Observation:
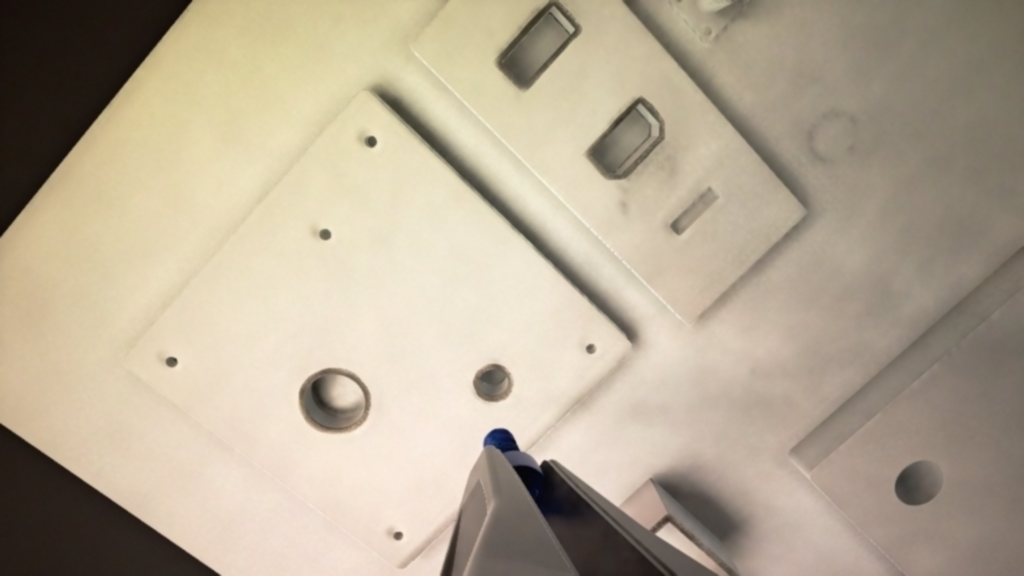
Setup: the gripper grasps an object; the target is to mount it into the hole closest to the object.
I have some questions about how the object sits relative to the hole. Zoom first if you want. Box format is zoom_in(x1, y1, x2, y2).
zoom_in(410, 370, 540, 500)
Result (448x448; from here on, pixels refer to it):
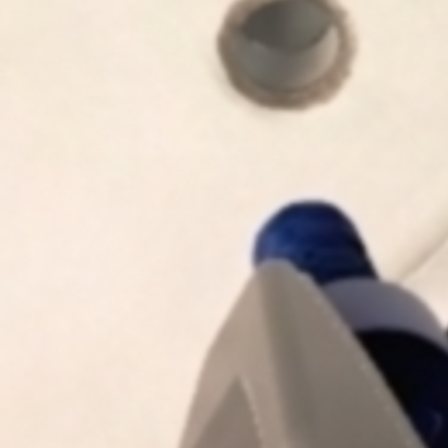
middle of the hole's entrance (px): (287, 45)
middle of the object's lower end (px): (305, 250)
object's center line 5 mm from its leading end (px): (315, 276)
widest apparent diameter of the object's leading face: 111 px
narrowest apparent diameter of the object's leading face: 103 px
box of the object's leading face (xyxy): [250, 197, 359, 302]
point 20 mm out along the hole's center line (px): (296, 145)
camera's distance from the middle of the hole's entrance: 18.7 cm
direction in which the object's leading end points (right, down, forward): [-0.17, -0.12, 0.98]
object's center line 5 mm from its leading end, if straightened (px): (308, 285)
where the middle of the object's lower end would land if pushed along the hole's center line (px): (287, 42)

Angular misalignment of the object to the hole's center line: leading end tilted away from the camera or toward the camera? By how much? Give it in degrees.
away, 7°

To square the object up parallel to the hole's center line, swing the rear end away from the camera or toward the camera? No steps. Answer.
away

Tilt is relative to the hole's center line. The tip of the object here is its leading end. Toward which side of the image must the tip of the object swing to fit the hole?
Right

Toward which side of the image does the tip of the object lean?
Left
